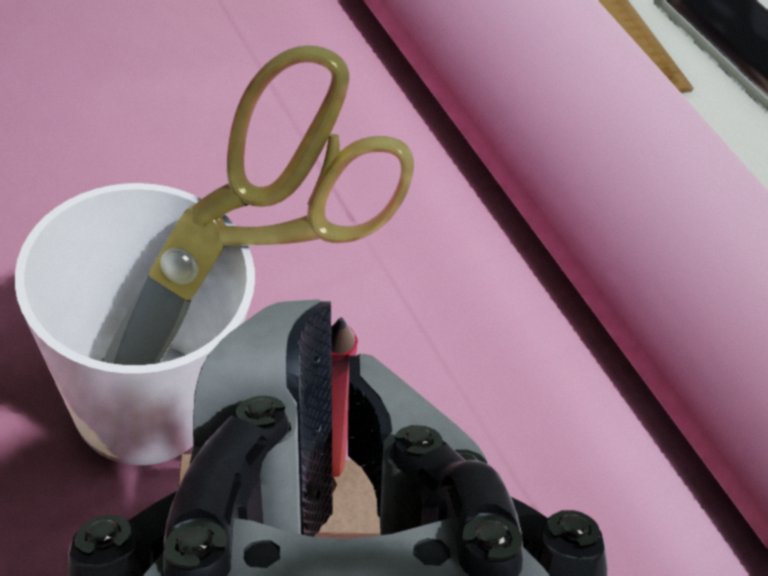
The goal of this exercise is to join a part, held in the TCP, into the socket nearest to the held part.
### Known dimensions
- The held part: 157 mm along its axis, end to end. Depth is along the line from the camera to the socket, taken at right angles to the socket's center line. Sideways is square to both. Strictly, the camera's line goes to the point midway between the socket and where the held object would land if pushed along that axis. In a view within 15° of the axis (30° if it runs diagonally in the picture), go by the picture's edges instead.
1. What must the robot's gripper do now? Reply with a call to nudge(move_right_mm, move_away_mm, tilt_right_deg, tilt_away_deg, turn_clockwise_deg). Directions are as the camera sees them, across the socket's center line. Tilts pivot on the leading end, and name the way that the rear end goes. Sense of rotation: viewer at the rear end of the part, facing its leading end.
nudge(-1.9, -7.5, 5, 12, 0)
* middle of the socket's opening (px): (321, 484)
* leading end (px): (333, 467)
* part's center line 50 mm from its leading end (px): (335, 436)
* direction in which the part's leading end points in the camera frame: [-0.07, 0.42, 0.91]
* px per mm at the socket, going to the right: 2.5
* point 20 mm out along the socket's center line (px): (329, 465)
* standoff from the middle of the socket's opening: 3.0 mm
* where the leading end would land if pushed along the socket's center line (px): (332, 469)
